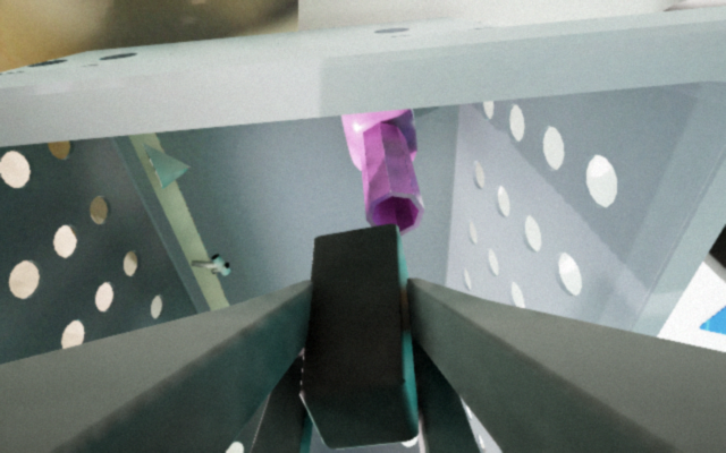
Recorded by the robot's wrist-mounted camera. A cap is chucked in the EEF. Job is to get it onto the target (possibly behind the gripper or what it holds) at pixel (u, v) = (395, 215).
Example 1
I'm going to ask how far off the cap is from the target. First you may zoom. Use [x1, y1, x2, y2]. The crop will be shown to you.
[100, 13, 540, 453]
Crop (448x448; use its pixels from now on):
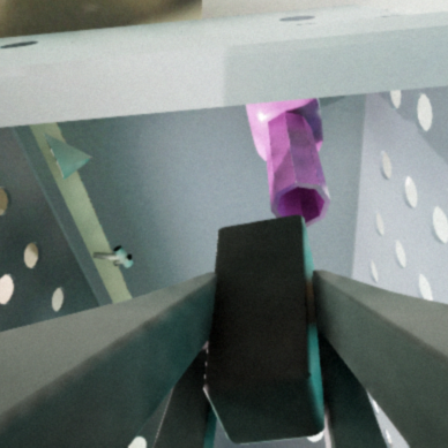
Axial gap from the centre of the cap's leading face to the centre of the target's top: 14.2 mm
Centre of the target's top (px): (300, 206)
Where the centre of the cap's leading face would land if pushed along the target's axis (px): (265, 216)
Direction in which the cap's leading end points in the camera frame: [0.01, -0.55, 0.83]
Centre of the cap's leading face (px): (268, 255)
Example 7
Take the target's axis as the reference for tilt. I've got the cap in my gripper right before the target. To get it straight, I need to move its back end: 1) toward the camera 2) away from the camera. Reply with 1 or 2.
2
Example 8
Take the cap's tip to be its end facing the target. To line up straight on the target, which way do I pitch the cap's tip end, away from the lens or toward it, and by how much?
Toward the lens, 6°
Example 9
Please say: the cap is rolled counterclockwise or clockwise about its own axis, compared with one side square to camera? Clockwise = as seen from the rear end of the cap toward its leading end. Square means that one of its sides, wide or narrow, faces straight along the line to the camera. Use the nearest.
Counterclockwise
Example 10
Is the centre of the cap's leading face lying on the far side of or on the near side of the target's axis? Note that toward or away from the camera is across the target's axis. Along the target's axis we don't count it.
Far side
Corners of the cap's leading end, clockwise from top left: (216, 228), (303, 213), (316, 279), (237, 292)
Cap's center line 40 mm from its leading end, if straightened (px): (281, 429)
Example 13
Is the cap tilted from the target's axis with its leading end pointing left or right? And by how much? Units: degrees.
Right, 3°
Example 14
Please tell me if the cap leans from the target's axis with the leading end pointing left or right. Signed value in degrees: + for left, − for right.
-3
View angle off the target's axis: 39°
